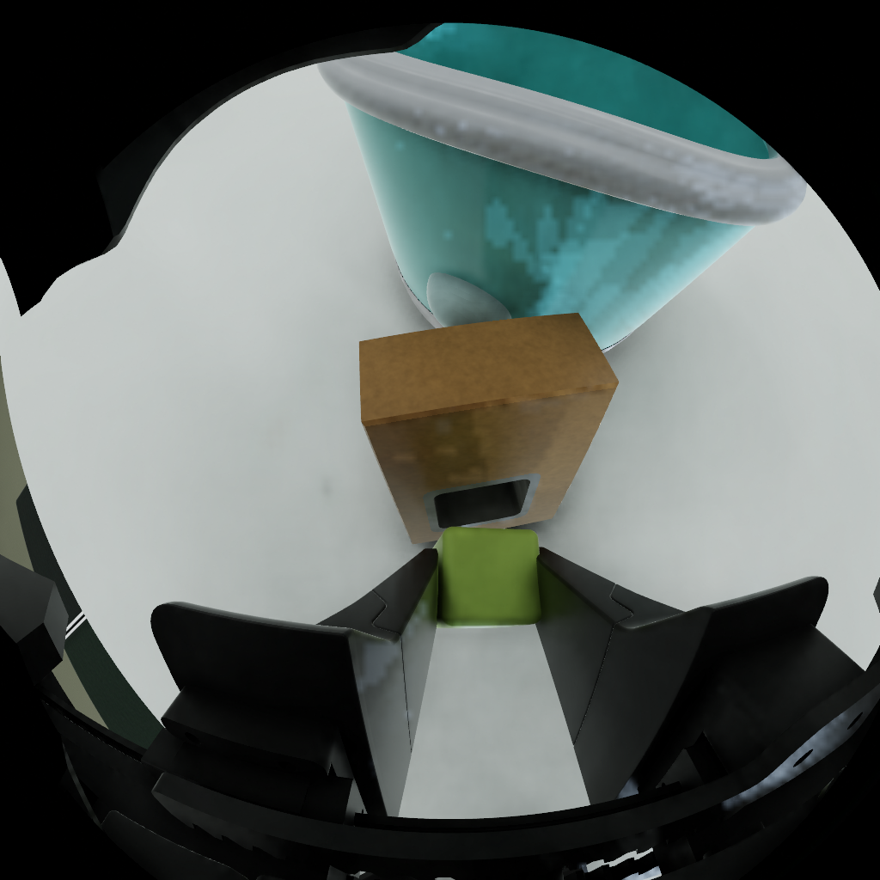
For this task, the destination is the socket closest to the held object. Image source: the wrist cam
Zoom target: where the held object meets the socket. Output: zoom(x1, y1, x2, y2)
zoom(340, 430, 610, 700)
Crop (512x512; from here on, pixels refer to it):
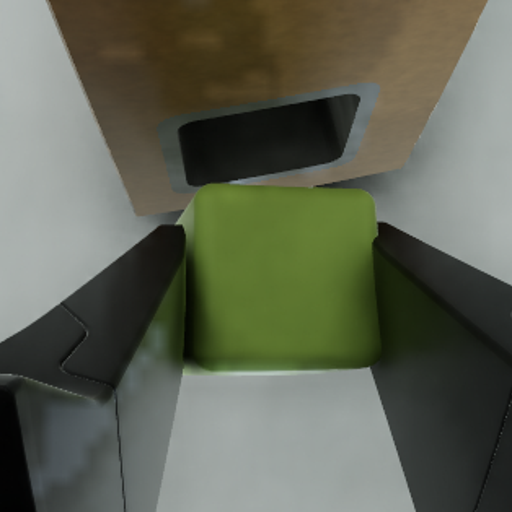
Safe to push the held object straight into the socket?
No. Swing the held object's tail end 10 degrees to the right and 2 degrees toward the viewer, pivoting on its leading end. Twist it 13 degrees anticlockwise, as seen from its tail end. Move the held object 2 mm to the right. Then guide it straight in.
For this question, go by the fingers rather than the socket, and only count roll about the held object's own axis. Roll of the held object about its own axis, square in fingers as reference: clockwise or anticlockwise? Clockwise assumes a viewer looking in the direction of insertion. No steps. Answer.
Clockwise
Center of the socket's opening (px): (267, 145)
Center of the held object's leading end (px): (267, 205)
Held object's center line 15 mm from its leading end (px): (269, 300)
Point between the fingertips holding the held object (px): (257, 257)
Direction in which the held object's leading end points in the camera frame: [0.01, -0.87, 0.49]
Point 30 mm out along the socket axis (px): (307, 326)
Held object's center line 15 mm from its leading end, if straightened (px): (286, 297)
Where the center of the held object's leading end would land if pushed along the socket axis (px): (255, 147)
